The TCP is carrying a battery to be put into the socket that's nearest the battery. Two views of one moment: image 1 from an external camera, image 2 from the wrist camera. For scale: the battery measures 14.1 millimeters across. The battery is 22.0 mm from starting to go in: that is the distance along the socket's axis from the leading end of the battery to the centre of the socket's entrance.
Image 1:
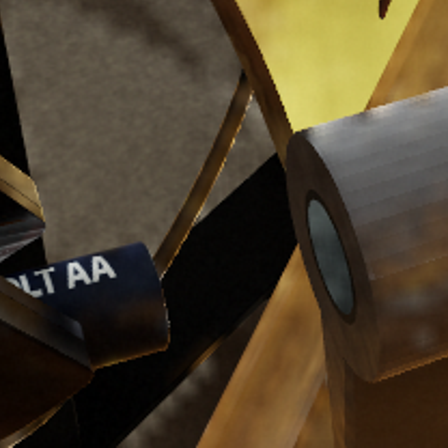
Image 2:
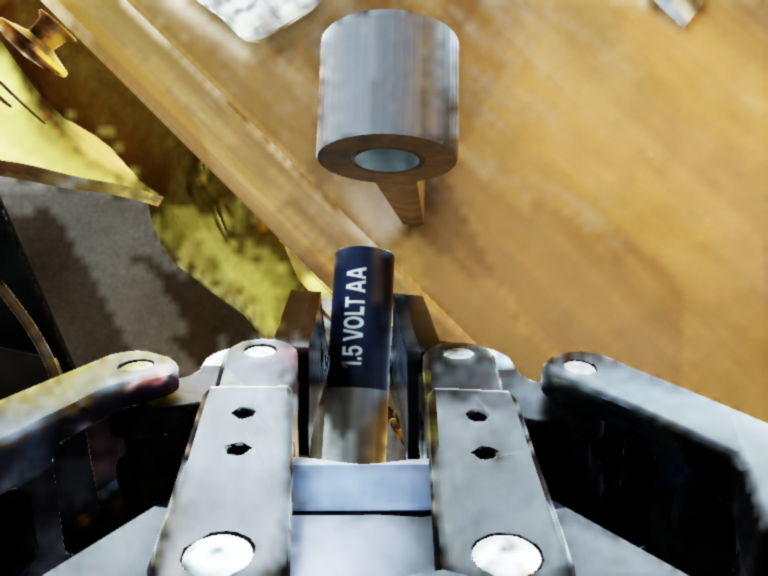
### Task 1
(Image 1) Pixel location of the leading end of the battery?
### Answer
(156, 293)
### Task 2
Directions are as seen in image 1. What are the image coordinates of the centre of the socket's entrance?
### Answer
(330, 257)
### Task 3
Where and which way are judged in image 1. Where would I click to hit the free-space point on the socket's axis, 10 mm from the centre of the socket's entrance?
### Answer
(257, 280)
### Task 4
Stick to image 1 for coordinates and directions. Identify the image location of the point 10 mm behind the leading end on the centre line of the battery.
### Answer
(79, 314)
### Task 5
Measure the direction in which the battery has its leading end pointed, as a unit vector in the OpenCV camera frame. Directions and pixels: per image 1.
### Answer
[0.92, -0.20, 0.34]
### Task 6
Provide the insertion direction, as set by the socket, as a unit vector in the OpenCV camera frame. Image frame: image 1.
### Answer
[0.92, -0.25, 0.31]
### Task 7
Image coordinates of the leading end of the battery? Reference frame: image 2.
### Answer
(365, 253)
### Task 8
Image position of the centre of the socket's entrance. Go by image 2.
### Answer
(387, 160)
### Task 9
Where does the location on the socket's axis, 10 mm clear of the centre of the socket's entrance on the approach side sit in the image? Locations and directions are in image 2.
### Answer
(385, 201)
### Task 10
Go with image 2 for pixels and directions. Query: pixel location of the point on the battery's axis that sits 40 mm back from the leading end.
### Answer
(355, 425)
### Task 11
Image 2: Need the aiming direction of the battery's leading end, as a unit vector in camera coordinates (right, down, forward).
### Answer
[0.05, -0.97, 0.23]
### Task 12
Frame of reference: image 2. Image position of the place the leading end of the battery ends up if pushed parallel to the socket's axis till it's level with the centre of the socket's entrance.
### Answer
(367, 164)
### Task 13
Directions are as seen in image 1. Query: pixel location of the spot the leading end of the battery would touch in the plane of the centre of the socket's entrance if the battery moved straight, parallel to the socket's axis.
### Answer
(316, 242)
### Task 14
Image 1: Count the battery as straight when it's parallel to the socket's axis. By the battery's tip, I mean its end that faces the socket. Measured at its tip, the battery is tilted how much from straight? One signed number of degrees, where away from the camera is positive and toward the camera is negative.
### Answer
+2°
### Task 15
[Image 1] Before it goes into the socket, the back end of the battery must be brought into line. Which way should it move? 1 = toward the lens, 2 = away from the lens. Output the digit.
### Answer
2
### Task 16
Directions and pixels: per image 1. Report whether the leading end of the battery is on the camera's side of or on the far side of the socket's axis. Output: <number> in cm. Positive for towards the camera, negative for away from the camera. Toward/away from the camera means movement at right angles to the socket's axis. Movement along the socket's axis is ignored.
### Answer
-0.49
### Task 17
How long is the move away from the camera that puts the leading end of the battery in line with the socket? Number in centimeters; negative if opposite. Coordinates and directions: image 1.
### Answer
-0.49
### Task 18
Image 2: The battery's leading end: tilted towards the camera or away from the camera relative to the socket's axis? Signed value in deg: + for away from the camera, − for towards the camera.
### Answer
+3
